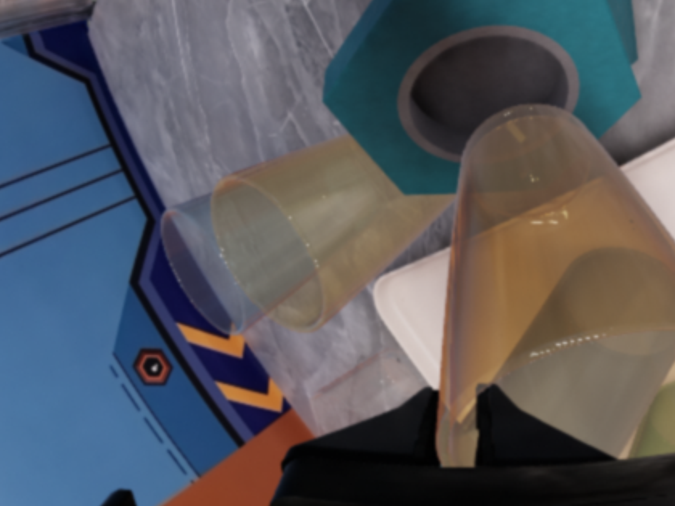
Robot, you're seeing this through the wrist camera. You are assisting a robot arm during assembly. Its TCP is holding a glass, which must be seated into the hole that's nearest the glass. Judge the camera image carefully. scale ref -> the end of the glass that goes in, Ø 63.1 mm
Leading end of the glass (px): [529, 164]
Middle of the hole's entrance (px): [489, 101]
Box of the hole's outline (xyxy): [409, 35, 568, 157]
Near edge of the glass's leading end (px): [514, 104]
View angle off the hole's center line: 43 degrees
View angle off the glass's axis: 31 degrees
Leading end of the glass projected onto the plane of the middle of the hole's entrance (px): [524, 146]
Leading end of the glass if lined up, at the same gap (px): [493, 119]
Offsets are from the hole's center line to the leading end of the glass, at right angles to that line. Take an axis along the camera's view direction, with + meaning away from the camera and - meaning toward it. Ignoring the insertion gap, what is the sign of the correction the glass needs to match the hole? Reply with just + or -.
-
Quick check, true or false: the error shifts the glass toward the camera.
False
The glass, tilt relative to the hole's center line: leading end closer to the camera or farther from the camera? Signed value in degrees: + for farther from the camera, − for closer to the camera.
18
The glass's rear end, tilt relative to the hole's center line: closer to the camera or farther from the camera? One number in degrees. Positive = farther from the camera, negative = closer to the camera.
-18
